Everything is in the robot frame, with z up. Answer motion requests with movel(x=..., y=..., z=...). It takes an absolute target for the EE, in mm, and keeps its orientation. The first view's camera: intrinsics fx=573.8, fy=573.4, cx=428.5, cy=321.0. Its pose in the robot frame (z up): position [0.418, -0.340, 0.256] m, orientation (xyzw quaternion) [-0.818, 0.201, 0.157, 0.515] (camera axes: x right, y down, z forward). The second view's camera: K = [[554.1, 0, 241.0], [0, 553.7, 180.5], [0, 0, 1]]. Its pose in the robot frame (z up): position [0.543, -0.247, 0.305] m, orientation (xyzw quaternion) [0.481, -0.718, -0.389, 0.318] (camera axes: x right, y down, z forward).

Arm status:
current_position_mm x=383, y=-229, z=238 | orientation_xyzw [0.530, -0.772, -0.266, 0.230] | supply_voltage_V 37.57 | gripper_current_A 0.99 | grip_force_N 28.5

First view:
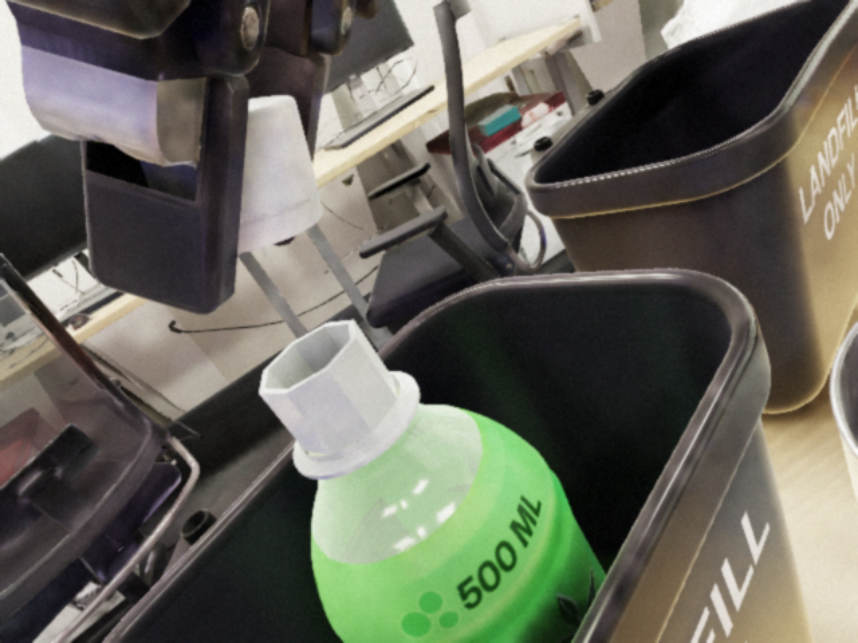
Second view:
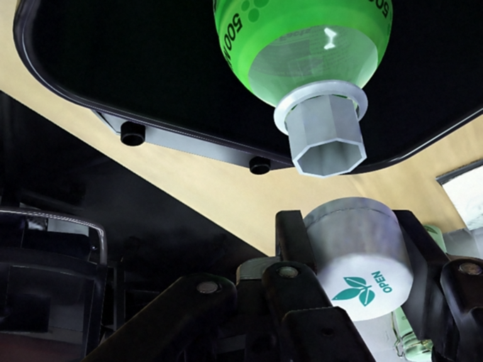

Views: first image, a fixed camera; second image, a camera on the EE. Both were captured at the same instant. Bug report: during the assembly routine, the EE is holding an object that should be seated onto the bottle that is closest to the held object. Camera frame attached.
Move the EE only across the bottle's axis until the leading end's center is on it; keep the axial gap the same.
movel(x=378, y=-228, z=238)
